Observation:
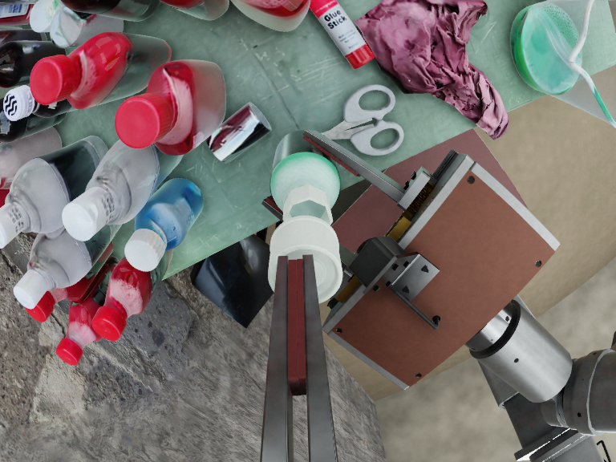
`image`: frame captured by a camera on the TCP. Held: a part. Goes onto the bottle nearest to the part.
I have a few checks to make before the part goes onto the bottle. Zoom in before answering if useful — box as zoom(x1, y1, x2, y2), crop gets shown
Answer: zoom(250, 180, 360, 290)
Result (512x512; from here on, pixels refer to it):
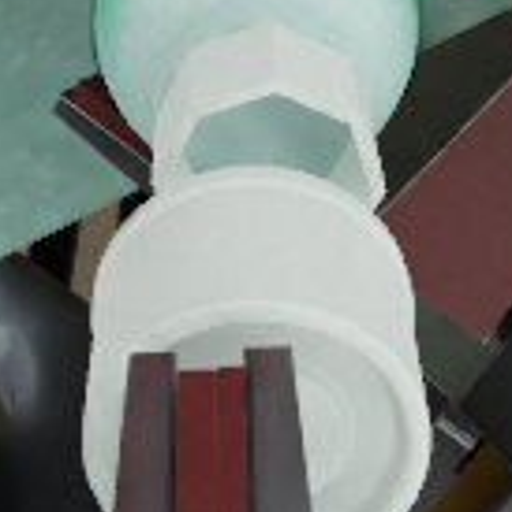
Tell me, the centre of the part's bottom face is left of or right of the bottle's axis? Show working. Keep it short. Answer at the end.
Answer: Leading end at (252, 304), bottle at (269, 186)
Gap along the axis ≈ 20.7 mm
Pushed straight on, it lands at (246, 202)
Its miss has a component of 24.0 px left
Scale that way ≈ 9.05 px/mm
Offset = 24.0 / 9.05 = 2.7 mm
Answer: left
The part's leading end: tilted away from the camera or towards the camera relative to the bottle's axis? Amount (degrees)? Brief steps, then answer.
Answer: If it were straight, the part would be seen about 33° from end-on
It's seen about 29° from end-on
Its rear end leans 33 - 29 = 4° towards the camera, so its leading end points away from the camera
Answer: away, 4°
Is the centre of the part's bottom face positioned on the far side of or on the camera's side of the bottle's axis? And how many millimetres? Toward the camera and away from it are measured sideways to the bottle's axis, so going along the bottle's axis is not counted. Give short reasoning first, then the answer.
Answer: Leading end at (252, 304), bottle at (269, 186)
Gap along the axis ≈ 20.7 mm
Pushed straight on, it lands at (246, 202)
Its miss has a component of 14.0 px away from the camera
Scale that way ≈ 7.86 px/mm
Offset = 14.0 / 7.86 = 1.8 mm
Answer: far side, 1.8 mm
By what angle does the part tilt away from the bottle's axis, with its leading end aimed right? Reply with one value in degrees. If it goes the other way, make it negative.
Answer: 1
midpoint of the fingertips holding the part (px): (216, 443)
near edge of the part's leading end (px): (241, 160)
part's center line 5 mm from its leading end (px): (253, 329)
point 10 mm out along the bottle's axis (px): (273, 232)
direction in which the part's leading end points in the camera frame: [-0.02, -0.45, 0.89]
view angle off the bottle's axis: 29°
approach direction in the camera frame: [-0.04, -0.51, 0.86]
